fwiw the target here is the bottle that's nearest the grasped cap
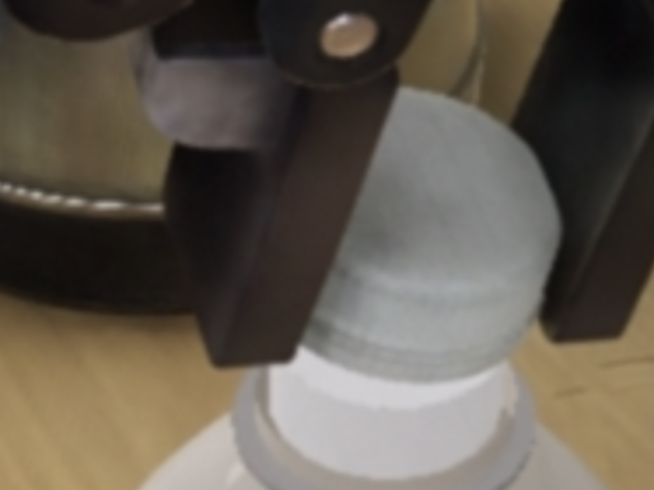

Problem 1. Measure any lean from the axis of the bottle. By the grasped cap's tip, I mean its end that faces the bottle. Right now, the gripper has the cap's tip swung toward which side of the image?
Left
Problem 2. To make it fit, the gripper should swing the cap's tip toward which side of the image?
Right
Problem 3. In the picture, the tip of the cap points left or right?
left
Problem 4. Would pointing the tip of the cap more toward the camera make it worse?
No
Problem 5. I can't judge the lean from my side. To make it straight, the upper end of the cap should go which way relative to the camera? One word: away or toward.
away
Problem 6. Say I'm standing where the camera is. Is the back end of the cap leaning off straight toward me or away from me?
Toward
